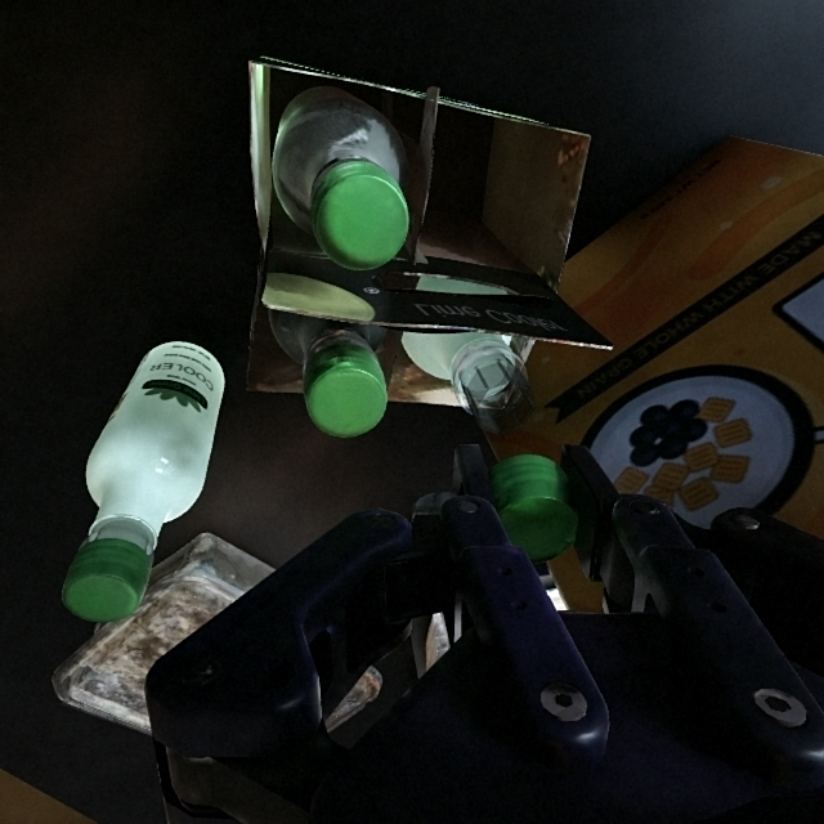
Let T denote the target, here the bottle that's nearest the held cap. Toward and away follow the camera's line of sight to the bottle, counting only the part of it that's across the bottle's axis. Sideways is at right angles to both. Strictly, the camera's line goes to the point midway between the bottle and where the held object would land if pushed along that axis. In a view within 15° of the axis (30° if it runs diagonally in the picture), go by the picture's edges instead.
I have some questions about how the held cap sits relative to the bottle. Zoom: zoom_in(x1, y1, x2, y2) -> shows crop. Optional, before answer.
zoom_in(380, 310, 660, 590)
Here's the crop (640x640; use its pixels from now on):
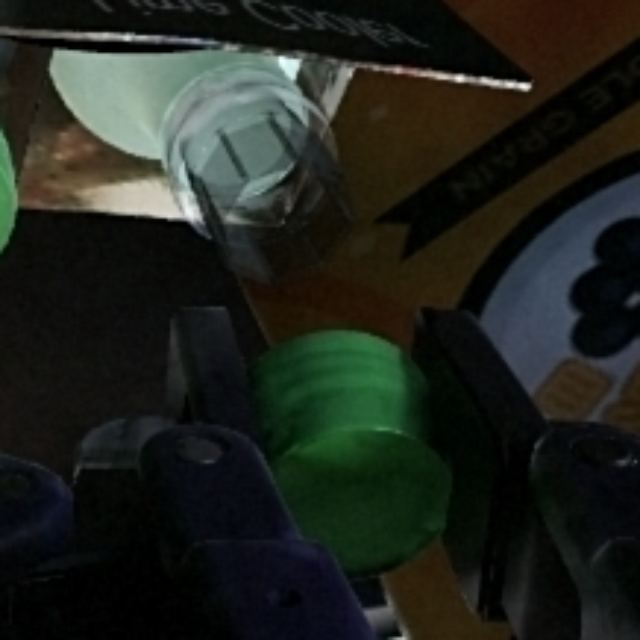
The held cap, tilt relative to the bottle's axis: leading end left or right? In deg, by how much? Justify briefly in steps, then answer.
Leading end at (325, 408)
10 mm back along its center line: (338, 464)
If it were straight, that would be at (352, 461)
The difference has a component of 13.2 px left
At about 8.51 px/mm, that's 13.2 / 8.51 = 1.6 mm
Its back end leans asin(1.6 / 10) = 9° that way, so its leading end points right
So: 9° right
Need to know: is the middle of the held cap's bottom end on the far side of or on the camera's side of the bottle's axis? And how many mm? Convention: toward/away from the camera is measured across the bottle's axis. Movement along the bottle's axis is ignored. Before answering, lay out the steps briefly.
Leading end at (325, 408), bottle at (285, 222)
Gap along the axis ≈ 30.6 mm
Pushed straight on, it lands at (257, 275)
Its miss has a component of 33.3 px away from the camera
Scale that way ≈ 5.71 px/mm
Offset = 33.3 / 5.71 = 5.8 mm
So: 5.8 mm to the far side
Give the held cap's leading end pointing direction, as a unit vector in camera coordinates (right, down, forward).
[-0.01, -0.55, 0.83]
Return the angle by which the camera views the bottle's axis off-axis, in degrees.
36
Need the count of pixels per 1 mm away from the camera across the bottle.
5.8
